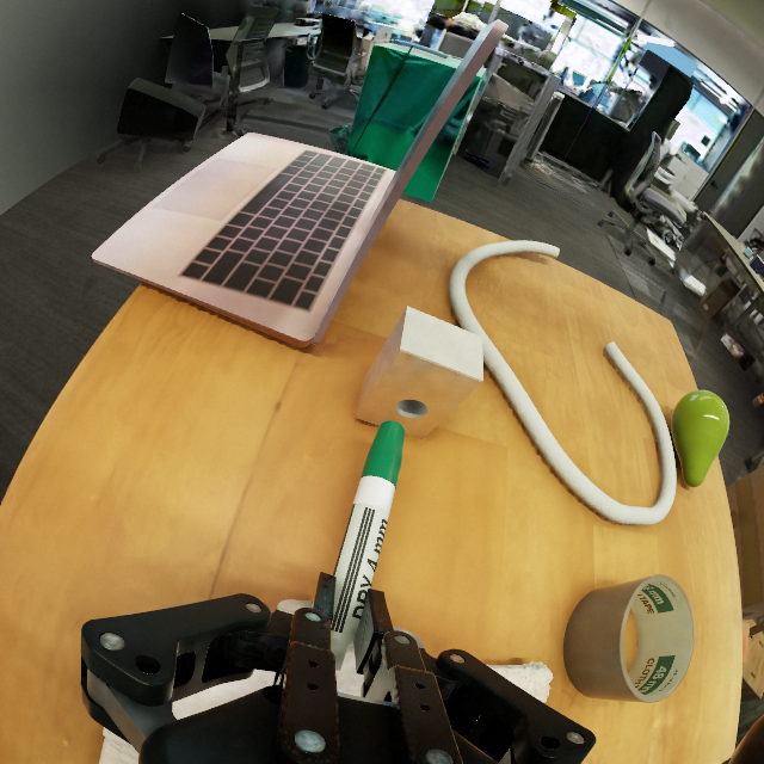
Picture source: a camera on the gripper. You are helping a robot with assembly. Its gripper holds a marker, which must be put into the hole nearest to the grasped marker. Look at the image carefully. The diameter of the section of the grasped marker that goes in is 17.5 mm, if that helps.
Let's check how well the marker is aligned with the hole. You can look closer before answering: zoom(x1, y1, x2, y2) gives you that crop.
zoom(230, 340, 450, 560)
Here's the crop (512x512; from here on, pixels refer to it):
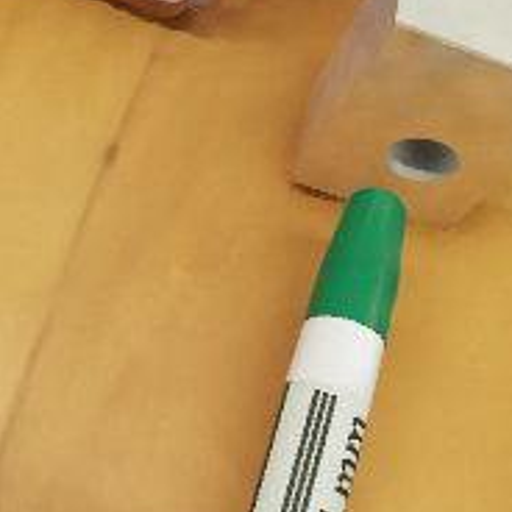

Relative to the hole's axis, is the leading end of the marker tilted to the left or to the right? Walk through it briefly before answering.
Leading end at (379, 201)
50 mm back along its center line: (320, 406)
If it were straight, that would be at (344, 413)
The difference has a component of 24.5 px to the left
At about 5.07 px/mm, that's 24.5 / 5.07 = 4.8 mm
Its back end leans asin(4.8 / 50) = 6° that way, so its leading end points to the right
=> right

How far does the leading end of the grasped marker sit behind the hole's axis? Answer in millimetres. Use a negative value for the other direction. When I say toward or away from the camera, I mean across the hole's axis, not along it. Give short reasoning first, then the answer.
Leading end at (379, 201), hole at (422, 160)
Gap along the axis ≈ 17.5 mm
Pushed straight in, it lands at (389, 138)
Its miss has a component of 17.6 px toward the viewer
Scale that way ≈ 2.37 px/mm
Offset = 17.6 / 2.37 = 7.4 mm
=> -7.4

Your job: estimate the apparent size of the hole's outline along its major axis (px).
76 px

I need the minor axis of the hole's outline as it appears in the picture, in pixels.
42 px

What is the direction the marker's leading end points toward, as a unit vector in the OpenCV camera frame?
[0.25, -0.75, 0.62]
